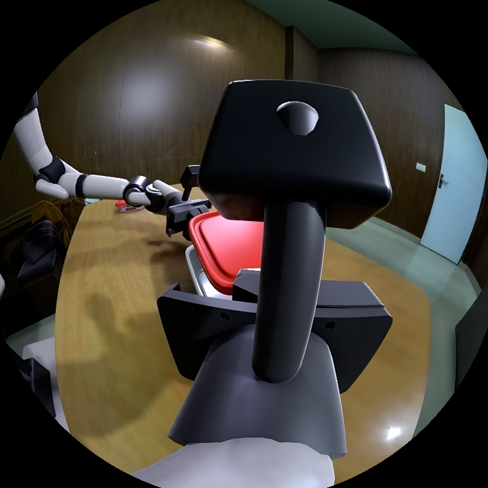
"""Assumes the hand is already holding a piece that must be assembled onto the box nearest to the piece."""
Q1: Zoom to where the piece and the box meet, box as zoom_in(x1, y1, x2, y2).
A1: zoom_in(110, 170, 350, 410)
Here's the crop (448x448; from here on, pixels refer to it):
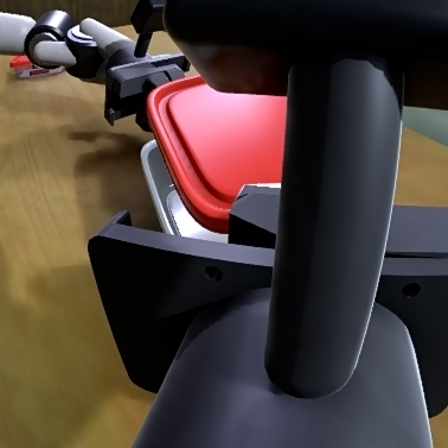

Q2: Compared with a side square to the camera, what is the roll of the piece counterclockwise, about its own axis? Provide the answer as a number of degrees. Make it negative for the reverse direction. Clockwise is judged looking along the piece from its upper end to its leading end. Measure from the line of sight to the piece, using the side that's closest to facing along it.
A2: 25

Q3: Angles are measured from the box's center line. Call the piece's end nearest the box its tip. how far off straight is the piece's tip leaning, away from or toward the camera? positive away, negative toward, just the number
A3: +9°

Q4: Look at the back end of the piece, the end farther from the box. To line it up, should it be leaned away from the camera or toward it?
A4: Away

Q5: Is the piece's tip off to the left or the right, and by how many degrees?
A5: The right, 4°

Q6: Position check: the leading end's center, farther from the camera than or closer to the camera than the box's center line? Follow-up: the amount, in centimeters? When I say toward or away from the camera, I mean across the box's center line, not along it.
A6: 0.0 cm
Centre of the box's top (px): [229, 175]
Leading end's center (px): [247, 127]
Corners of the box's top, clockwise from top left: [134, 140], [256, 120], [355, 218], [180, 276]
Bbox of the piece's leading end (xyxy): [138, 65, 392, 251]
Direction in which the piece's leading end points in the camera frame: [0.01, 0.79, 0.61]
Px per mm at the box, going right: 1.4
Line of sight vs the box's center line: 54°
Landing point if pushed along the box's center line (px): [244, 176]
